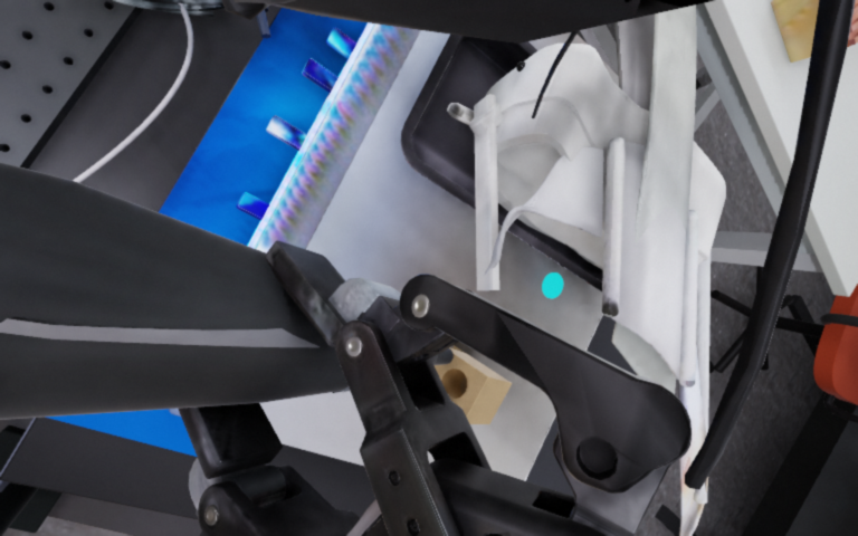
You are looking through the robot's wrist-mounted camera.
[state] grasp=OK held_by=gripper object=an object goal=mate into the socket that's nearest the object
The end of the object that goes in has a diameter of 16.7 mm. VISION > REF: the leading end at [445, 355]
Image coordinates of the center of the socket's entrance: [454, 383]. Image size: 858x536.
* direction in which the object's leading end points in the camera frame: [0.47, 0.25, 0.85]
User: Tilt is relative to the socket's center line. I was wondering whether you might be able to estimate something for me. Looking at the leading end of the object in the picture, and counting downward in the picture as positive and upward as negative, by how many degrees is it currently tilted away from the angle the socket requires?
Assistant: -4.1°
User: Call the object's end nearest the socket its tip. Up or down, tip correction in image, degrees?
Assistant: Down 4.1°
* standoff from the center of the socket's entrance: 15.7 mm
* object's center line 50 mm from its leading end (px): [402, 349]
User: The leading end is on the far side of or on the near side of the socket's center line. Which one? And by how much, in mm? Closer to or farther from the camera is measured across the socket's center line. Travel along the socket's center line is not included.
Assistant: far side, 1.5 mm
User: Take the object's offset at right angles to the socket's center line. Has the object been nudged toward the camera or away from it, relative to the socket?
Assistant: Away from it
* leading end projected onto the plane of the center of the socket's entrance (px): [457, 359]
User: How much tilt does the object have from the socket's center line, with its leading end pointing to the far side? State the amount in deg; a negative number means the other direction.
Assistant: 3.0
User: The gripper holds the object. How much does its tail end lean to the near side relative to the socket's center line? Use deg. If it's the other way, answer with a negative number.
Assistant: 3.0
